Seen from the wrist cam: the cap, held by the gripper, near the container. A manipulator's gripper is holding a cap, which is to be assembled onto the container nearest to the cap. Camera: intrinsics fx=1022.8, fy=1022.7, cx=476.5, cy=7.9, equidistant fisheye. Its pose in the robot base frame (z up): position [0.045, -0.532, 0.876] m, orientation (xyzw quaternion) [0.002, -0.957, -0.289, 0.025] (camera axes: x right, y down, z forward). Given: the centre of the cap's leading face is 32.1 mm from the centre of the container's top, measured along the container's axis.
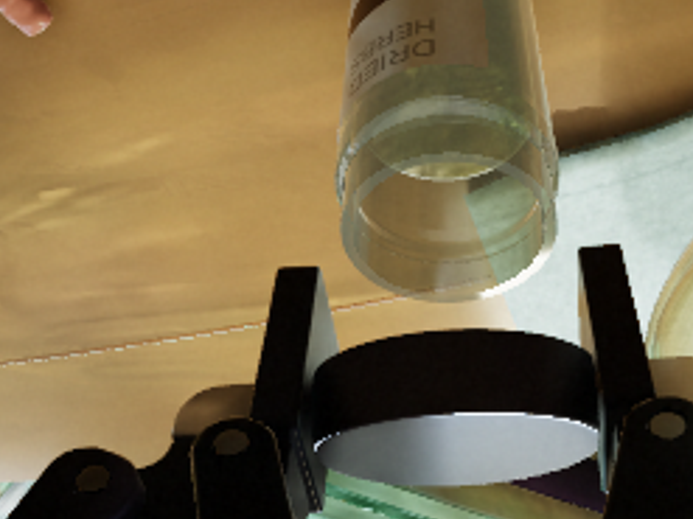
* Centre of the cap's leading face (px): [455, 380]
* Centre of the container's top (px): [449, 233]
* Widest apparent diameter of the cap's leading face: 285 px
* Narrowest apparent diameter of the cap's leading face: 93 px
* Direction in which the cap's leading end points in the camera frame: [-0.06, -0.77, 0.64]
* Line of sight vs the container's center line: 46.2°
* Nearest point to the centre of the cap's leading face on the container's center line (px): [454, 380]
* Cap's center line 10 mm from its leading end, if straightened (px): [457, 433]
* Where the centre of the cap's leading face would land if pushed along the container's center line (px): [449, 233]
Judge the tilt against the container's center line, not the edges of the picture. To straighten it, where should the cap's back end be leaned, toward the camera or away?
It should be leaned toward the camera.
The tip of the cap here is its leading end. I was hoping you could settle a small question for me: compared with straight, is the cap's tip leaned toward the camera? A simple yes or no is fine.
Yes
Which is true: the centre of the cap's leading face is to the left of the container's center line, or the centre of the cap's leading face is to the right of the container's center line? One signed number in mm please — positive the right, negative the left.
0.0
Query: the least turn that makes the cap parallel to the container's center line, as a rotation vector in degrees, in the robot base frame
[16, 1, 0]
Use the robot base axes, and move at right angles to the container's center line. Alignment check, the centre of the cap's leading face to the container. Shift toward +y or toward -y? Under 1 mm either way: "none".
none
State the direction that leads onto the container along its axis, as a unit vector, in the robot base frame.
[0.00, 0.00, -1.00]
